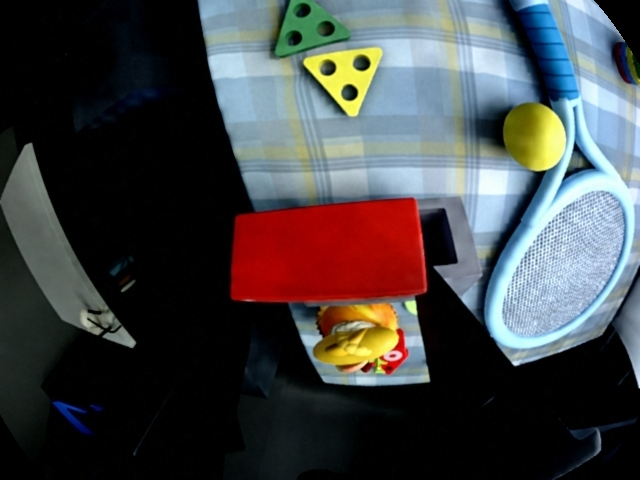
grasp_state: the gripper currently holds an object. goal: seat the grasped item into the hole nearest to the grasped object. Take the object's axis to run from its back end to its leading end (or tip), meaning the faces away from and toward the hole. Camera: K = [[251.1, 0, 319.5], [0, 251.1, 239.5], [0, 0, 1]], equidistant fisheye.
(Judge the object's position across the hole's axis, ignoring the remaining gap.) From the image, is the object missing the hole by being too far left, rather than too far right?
Yes
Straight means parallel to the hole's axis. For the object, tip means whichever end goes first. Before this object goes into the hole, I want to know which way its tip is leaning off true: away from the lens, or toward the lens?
Away from the lens
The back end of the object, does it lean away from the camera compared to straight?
No
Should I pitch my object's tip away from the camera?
No.
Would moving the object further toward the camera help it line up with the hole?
No
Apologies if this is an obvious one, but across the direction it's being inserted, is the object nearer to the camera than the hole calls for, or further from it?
nearer
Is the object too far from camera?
No
